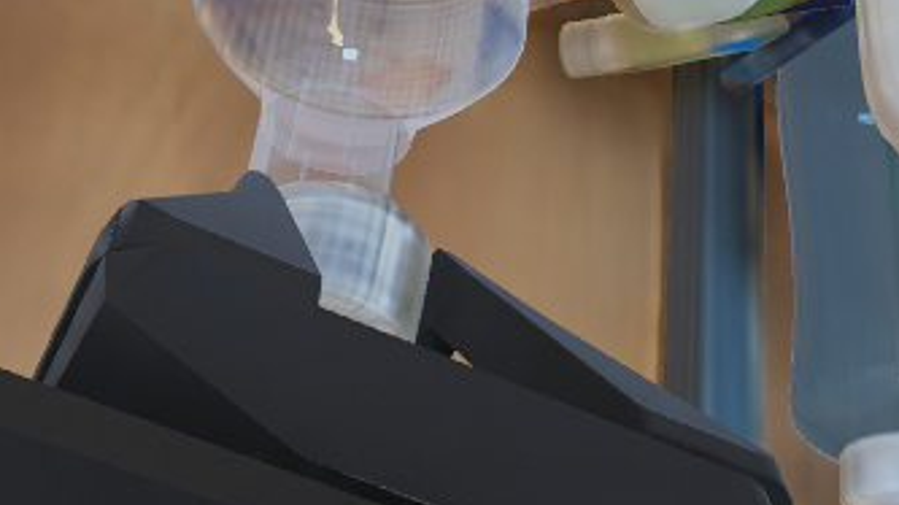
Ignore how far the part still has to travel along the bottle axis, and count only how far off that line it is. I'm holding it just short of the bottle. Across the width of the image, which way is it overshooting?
To the right.
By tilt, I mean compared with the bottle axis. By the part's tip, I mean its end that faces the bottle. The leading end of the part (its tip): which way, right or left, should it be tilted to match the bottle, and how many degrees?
Left, 2°
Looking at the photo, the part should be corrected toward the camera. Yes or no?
No
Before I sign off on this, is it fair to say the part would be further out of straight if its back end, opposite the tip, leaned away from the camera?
No
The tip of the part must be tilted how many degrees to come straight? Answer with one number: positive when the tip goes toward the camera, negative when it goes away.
+5°
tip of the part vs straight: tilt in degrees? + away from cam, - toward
+5°
